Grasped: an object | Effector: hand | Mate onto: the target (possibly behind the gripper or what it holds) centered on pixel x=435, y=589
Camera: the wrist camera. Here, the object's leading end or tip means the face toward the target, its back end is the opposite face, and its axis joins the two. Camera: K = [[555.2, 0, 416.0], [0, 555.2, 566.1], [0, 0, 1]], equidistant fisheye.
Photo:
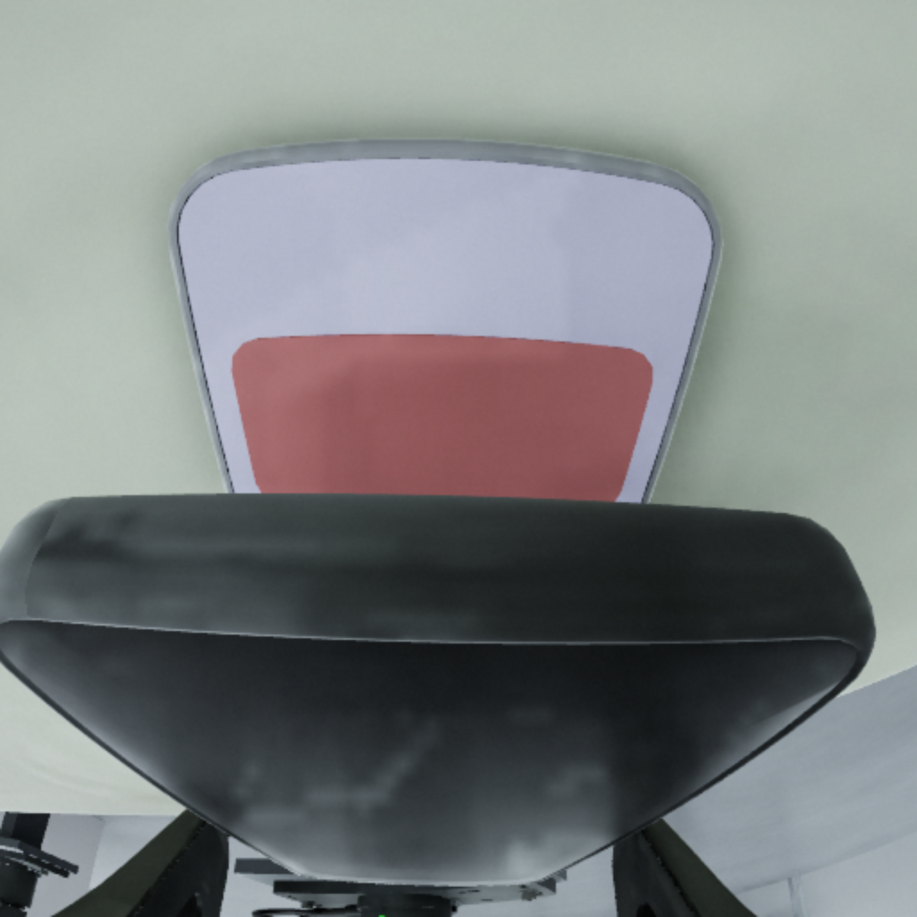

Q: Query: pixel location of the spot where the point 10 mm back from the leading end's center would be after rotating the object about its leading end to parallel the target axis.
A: (420, 844)

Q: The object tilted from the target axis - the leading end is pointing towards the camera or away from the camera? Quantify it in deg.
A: towards, 5°

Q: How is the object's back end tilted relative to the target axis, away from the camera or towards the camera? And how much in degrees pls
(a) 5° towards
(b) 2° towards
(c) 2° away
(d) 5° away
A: d

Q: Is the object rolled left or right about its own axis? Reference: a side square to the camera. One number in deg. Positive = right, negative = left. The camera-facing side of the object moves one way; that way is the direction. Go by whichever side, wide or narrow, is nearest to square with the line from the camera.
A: 0

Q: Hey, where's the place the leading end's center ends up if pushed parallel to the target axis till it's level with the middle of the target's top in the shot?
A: (425, 631)

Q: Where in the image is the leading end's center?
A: (422, 793)

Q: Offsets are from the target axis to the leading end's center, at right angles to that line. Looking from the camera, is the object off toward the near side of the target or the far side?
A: Far side

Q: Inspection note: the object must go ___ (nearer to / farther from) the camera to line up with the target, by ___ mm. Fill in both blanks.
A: Nearer to, 14.5 mm

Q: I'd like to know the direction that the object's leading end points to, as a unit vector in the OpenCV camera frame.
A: [0.03, -0.79, 0.61]
